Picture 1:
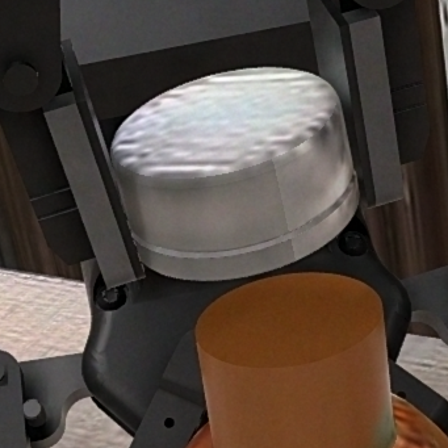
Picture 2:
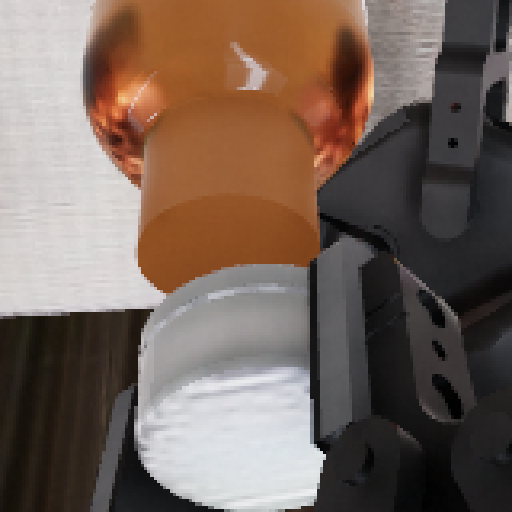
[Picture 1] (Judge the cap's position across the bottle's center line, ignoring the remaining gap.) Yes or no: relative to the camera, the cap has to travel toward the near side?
Yes

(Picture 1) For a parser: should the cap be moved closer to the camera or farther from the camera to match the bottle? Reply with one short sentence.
It should be moved closer to the camera.

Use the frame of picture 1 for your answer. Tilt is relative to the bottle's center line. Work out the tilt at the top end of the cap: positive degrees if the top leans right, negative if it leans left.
-4°

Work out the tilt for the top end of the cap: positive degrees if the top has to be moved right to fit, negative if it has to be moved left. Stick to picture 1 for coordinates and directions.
+4°

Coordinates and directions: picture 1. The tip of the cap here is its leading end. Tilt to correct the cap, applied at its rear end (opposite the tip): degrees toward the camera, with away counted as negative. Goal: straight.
-6°

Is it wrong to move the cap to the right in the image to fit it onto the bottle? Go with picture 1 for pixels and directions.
No

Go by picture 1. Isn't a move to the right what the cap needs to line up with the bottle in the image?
Yes

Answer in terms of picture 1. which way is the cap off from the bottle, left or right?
left
